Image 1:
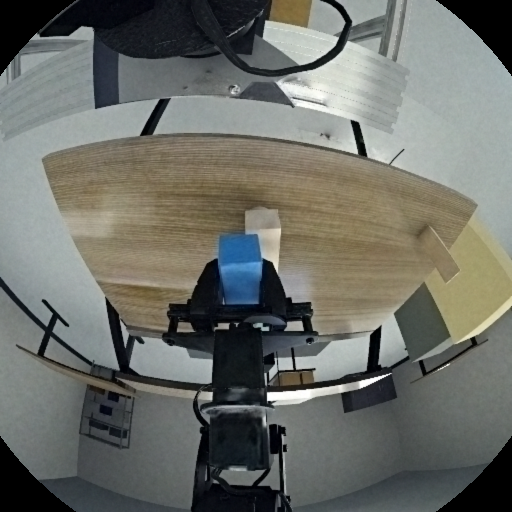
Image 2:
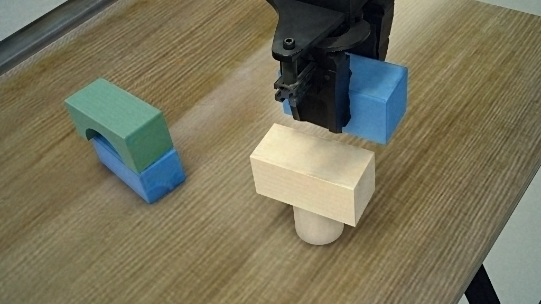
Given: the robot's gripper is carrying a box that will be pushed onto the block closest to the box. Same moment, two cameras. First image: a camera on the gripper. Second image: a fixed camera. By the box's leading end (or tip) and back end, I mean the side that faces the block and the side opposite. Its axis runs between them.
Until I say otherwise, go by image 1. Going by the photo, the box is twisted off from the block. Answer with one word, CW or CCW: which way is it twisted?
CW
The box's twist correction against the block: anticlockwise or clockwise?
The twist correction is anticlockwise.
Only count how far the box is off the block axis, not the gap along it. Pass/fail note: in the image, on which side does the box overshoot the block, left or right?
Left
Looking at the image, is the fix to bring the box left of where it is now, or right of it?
The fix is to bring it right.
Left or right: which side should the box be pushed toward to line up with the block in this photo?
right
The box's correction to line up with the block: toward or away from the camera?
Away
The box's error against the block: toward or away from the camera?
Toward
